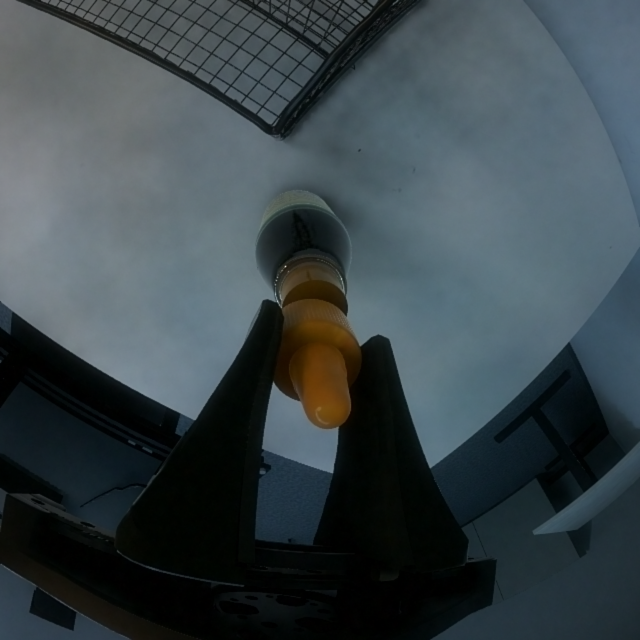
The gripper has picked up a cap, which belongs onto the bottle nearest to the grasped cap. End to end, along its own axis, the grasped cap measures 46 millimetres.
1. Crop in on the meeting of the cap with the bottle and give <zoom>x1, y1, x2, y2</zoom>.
<zoom>170, 230, 440, 500</zoom>
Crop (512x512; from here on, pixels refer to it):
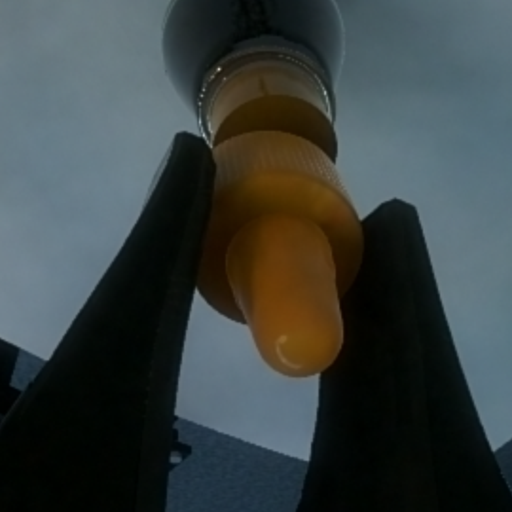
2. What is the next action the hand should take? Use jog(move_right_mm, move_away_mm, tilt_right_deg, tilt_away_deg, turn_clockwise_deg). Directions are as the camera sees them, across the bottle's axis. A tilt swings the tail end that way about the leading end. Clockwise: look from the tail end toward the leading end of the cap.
jog(3.9, -6.8, -3, 8, 0)
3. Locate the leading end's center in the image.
(264, 207)
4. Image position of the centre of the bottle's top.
(275, 153)
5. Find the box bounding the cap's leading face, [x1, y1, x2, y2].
[182, 129, 343, 276]
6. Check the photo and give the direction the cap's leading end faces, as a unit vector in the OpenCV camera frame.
[-0.14, -0.36, 0.92]
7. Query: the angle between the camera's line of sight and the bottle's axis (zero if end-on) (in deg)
29.0°
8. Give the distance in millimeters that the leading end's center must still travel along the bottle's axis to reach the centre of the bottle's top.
8 mm
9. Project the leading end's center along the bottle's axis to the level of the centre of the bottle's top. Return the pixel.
(260, 185)
